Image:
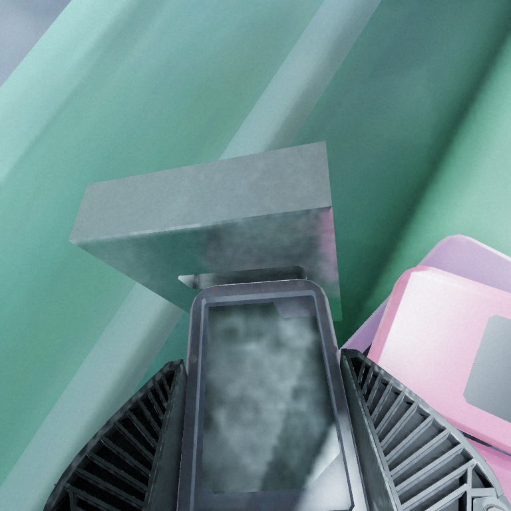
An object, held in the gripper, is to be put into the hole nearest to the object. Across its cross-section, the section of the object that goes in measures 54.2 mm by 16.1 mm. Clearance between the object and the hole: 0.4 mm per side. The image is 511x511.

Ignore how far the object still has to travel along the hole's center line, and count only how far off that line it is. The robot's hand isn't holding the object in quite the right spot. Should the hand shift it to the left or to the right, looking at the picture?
It should shift it to the left.
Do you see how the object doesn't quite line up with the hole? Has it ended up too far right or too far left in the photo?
It's ended up too far right.
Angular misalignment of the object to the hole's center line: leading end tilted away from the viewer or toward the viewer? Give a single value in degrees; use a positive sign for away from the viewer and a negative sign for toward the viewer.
10
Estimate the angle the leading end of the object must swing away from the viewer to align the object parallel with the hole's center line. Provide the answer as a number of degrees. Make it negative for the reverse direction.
-10
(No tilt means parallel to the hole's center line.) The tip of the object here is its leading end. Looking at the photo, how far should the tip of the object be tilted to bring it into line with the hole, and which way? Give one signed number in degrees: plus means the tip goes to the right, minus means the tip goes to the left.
4°
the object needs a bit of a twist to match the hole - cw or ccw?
ccw
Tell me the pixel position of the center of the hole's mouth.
(241, 278)
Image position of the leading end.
(258, 288)
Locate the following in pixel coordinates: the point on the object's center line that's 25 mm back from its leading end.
(261, 345)
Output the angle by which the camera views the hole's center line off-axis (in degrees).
68 deg
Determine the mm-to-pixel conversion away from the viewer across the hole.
0.9
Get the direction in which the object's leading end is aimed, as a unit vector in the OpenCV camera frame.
[-0.05, -0.81, 0.58]
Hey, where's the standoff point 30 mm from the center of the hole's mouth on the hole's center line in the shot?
(237, 350)
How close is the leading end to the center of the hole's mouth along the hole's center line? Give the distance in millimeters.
4 mm
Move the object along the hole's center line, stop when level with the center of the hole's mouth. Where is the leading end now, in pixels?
(258, 279)
